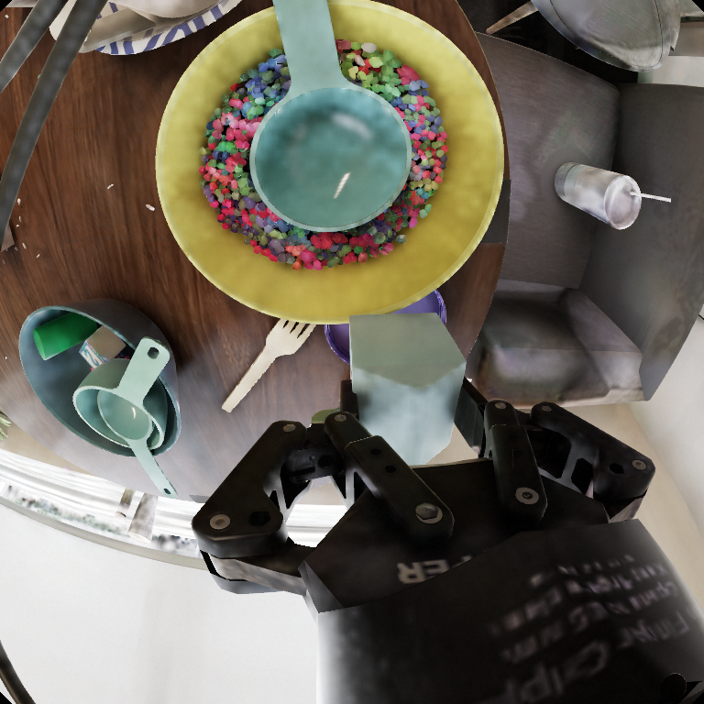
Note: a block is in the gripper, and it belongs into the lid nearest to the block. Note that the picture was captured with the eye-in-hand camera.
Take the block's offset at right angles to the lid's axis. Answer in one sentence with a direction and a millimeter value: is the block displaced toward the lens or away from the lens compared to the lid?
It is displaced 16.6 mm toward the lens.
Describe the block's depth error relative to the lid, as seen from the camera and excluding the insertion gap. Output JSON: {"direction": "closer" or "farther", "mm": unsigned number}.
{"direction": "closer", "mm": 16.6}
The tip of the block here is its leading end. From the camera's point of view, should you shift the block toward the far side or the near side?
The far side
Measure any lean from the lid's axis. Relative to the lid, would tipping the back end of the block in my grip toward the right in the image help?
No
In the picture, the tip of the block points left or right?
left
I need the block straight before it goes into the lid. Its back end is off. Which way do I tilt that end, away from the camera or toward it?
Away from the camera.
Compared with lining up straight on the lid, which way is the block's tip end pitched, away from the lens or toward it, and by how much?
Away from the lens, 7°
